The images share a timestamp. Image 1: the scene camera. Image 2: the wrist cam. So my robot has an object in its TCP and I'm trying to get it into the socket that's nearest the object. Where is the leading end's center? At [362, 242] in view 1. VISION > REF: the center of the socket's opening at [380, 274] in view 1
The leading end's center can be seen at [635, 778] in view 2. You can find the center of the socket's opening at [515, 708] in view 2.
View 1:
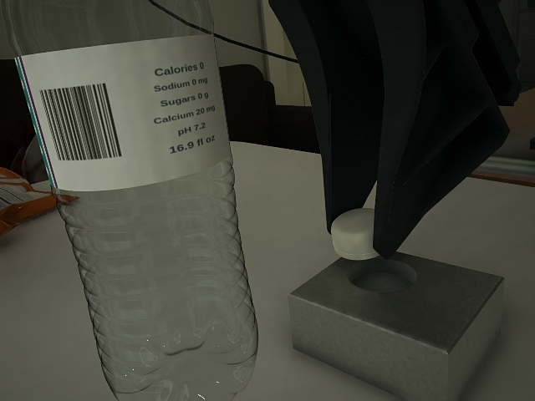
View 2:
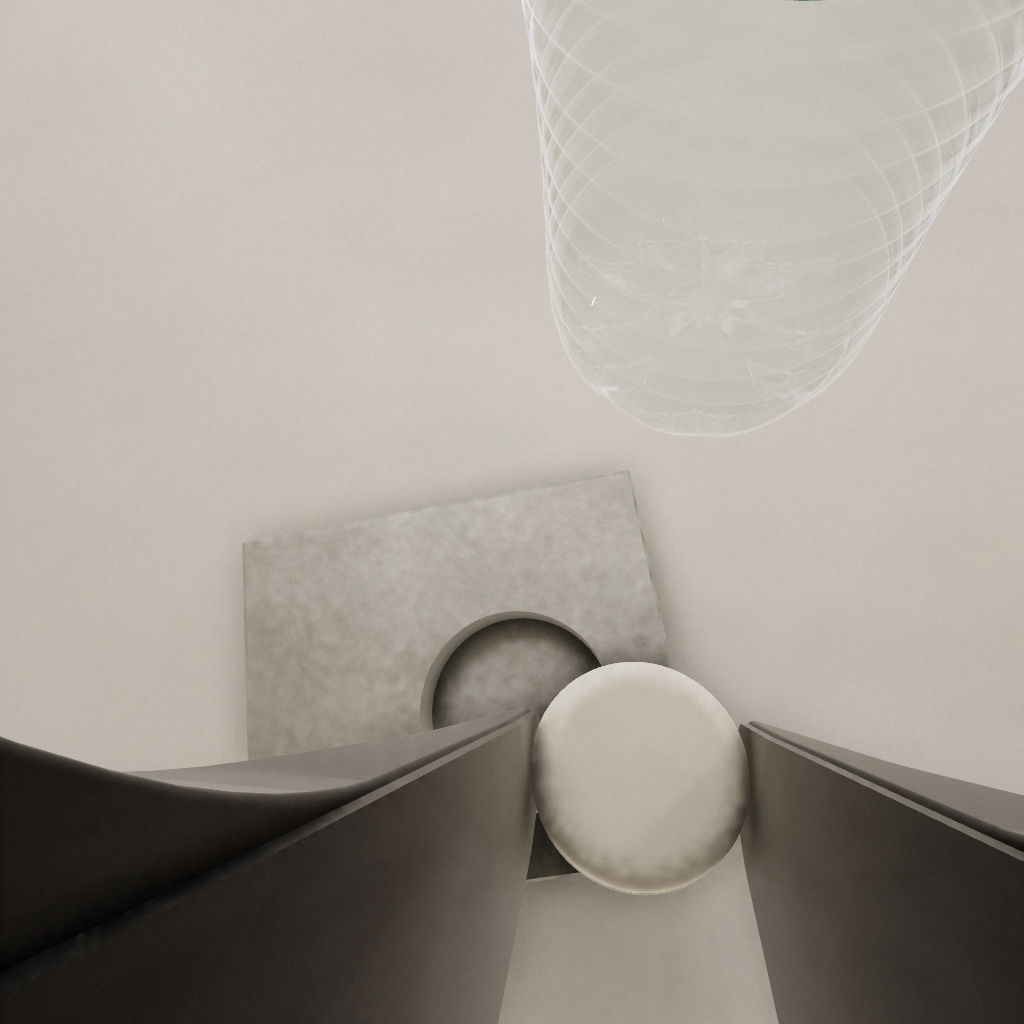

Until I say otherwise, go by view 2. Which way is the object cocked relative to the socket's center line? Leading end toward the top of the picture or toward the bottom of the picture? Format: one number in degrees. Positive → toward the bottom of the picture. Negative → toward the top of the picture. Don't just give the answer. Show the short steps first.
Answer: Leading end at [635, 778]
10 mm back along its center line: [637, 767]
If it were straight, that would be at [638, 784]
The difference has a component of 16.3 px toward the top of the picture
At about 8.41 px/mm, that's 16.3 / 8.41 = 1.9 mm
Its rear end leans asin(1.9 / 10) = 11° that way, so its leading end points toward the bottom of the picture
Answer: 11
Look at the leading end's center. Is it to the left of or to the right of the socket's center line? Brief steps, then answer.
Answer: Leading end at [635, 778], socket at [515, 708]
Gap along the axis ≈ 6.9 mm
Pushed straight in, it lands at [634, 775]
Its miss has a component of 116.9 px to the right
Scale that way ≈ 6.53 px/mm
Offset = 116.9 / 6.53 = 17.9 mm
Answer: Right
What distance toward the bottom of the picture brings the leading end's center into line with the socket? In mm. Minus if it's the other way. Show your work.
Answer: Leading end at [635, 778], socket at [515, 708]
Gap along the axis ≈ 6.9 mm
Pushed straight in, it lands at [634, 775]
Its miss has a component of 66.3 px toward the bottom of the picture
Scale that way ≈ 6.86 px/mm
Offset = 66.3 / 6.86 = 9.7 mm
Answer: -9.7
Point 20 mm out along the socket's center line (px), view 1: [380, 233]
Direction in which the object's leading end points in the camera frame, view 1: [0.25, 0.87, 0.43]
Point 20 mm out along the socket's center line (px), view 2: [495, 704]
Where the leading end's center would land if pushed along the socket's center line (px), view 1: [363, 255]
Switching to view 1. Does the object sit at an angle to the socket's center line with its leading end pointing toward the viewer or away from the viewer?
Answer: Away
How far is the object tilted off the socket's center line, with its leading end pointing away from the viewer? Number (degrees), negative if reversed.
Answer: 8
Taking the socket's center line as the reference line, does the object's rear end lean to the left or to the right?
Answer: Left
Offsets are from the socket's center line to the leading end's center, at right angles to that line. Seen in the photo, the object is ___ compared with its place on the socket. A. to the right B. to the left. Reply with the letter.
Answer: B
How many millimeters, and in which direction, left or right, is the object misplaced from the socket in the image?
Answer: 7.8 mm, left
